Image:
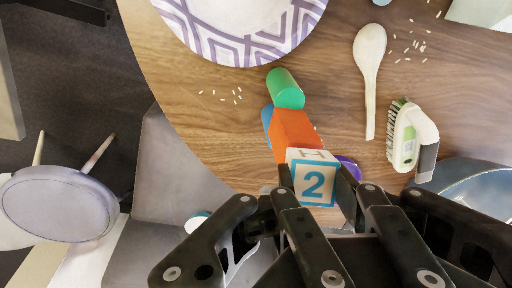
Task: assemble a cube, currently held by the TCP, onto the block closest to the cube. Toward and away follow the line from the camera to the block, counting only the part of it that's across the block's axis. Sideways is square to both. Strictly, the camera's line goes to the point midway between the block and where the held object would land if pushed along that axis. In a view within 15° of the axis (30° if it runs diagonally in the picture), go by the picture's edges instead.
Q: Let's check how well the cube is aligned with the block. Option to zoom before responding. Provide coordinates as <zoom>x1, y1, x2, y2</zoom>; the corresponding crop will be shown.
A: <zoom>230, 100, 350, 220</zoom>
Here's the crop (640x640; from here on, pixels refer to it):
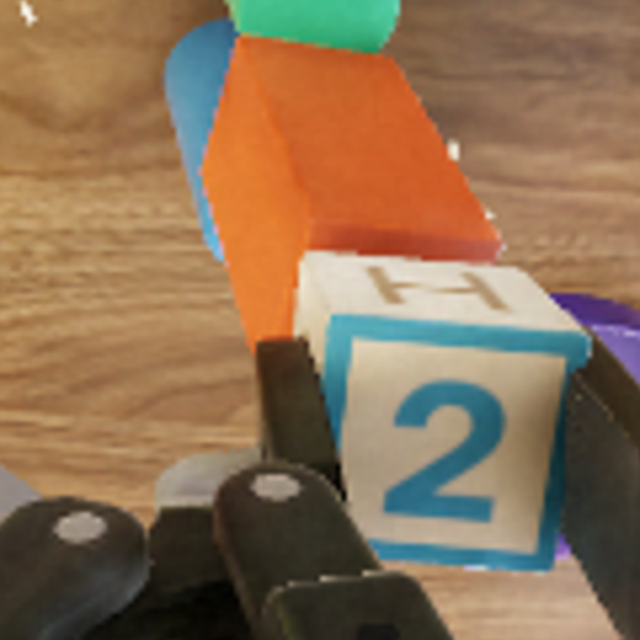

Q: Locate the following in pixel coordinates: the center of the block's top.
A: (378, 313)

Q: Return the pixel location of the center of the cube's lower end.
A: (398, 363)

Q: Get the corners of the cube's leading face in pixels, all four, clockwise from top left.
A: (301, 248), (523, 266), (492, 474), (278, 456)

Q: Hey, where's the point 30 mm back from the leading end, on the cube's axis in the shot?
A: (444, 447)

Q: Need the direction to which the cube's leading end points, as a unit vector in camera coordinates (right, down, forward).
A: [0.02, -0.23, 0.97]

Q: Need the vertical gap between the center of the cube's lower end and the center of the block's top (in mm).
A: 11 mm

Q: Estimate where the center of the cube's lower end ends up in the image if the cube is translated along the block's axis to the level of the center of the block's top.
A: (378, 316)

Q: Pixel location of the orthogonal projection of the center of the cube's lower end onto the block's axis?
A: (398, 360)

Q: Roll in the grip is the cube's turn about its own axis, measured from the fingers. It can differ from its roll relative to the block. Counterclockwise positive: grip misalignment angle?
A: -7°

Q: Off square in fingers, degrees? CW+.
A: +7°

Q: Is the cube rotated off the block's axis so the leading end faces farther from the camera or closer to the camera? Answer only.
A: Farther

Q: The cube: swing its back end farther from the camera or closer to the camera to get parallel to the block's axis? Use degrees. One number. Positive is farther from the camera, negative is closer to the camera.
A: 22

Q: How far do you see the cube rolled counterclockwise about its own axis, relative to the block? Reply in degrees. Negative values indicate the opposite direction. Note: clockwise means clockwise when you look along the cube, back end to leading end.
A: 7

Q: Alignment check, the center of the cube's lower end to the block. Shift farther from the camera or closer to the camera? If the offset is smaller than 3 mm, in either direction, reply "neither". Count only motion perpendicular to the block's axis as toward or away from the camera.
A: neither
